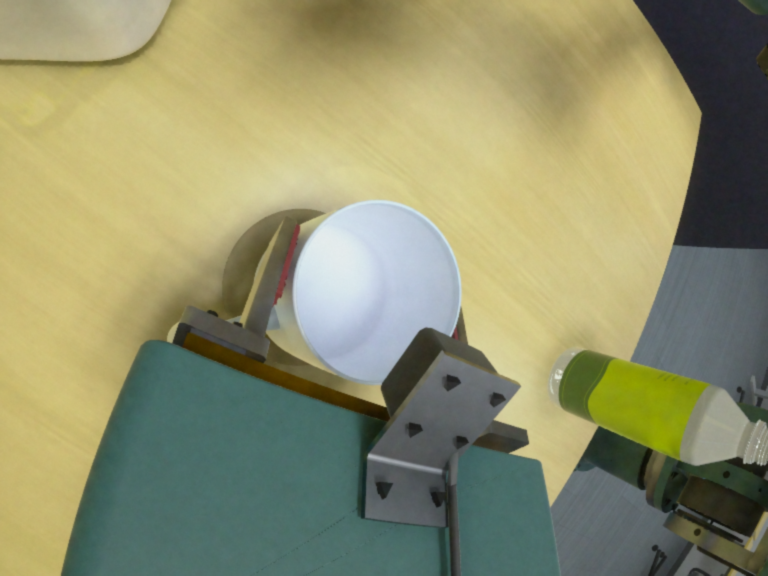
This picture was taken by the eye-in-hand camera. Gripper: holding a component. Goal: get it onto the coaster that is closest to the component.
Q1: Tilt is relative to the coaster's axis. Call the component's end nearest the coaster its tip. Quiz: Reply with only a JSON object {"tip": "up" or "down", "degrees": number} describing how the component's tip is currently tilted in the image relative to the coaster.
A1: {"tip": "down", "degrees": 6}
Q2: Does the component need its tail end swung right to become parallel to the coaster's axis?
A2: No
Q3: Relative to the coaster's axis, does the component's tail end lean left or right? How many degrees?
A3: Right, 3 degrees
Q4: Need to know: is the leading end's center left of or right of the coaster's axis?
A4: Right
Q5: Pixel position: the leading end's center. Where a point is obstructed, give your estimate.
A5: (321, 291)
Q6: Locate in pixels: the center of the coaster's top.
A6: (301, 288)
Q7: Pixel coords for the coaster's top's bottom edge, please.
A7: (304, 366)
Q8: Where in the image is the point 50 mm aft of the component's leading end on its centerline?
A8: (349, 292)
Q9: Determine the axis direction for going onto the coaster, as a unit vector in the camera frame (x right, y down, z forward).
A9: [-0.38, -0.10, 0.92]
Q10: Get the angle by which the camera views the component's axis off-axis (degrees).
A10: 16 degrees
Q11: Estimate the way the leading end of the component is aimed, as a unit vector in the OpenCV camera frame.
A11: [-0.43, 0.00, 0.90]
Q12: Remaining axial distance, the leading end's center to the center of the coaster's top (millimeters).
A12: Unclear when looking along the axis: about 0 to 26 mm. A side view would help.
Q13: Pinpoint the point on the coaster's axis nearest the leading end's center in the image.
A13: (304, 289)
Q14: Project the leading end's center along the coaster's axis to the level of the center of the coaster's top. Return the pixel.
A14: (319, 290)
